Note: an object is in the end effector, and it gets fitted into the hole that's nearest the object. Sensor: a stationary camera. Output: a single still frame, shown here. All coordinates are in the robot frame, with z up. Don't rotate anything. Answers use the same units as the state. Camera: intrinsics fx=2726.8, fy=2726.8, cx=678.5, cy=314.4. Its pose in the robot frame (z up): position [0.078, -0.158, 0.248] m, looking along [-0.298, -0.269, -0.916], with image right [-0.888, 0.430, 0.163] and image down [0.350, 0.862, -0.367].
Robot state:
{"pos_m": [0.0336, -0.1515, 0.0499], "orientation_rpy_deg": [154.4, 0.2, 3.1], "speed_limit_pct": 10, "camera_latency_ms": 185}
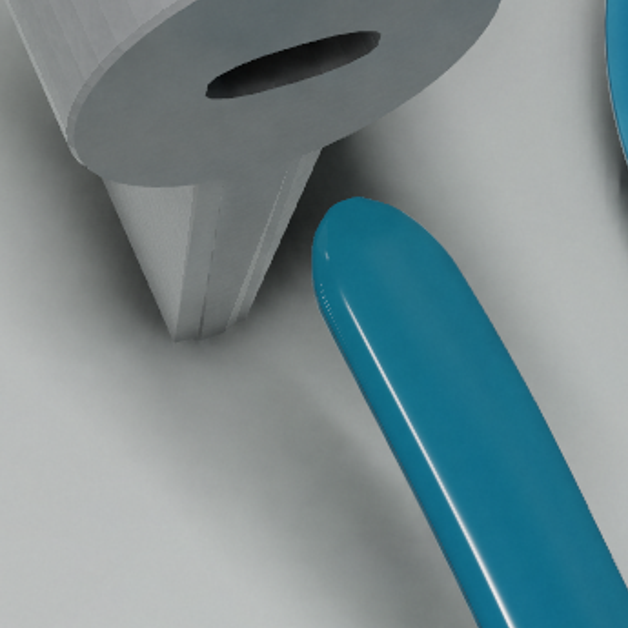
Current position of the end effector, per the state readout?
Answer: [0.0336, -0.1515, 0.0499]
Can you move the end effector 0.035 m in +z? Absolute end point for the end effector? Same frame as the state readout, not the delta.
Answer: [0.0336, -0.1515, 0.0849]
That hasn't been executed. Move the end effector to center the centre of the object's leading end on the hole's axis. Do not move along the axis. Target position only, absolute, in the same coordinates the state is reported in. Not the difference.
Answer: [0.0338, -0.1515, 0.0553]
